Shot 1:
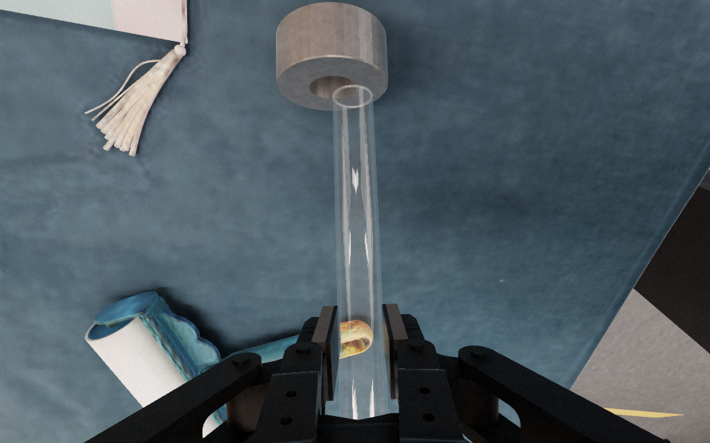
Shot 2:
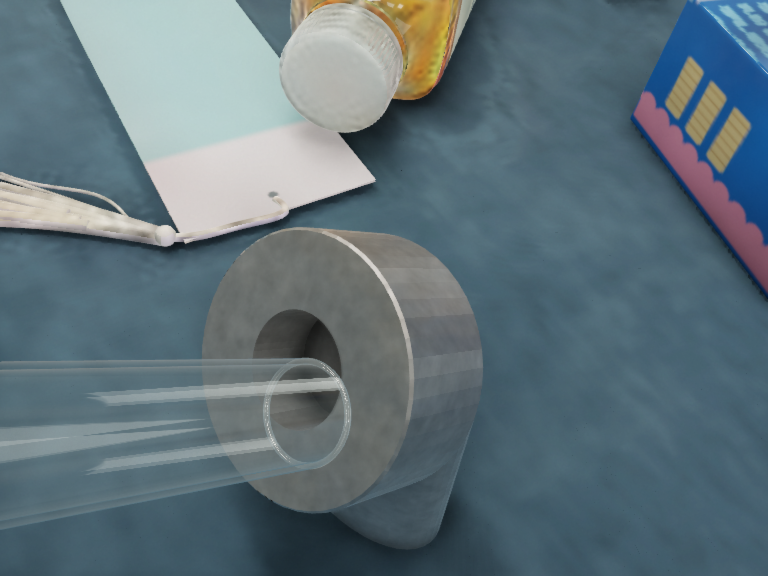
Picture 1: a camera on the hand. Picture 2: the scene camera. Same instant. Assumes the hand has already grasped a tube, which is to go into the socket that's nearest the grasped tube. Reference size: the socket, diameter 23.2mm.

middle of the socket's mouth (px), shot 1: (332, 88)
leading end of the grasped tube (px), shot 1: (352, 95)
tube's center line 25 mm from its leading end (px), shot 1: (354, 142)
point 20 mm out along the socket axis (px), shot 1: (333, 127)
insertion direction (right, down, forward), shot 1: [-0.03, -0.99, 0.10]
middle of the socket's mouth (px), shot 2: (294, 369)
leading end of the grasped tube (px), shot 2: (307, 412)
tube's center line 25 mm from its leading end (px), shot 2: (208, 423)
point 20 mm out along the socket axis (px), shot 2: (214, 380)
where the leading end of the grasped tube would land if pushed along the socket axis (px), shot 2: (320, 410)
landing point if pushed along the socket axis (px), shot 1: (352, 88)

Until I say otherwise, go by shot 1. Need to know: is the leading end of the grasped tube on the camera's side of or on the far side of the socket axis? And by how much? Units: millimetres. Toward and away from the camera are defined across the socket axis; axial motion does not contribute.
1.3 mm to the far side

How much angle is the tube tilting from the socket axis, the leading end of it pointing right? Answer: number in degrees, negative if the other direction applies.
0
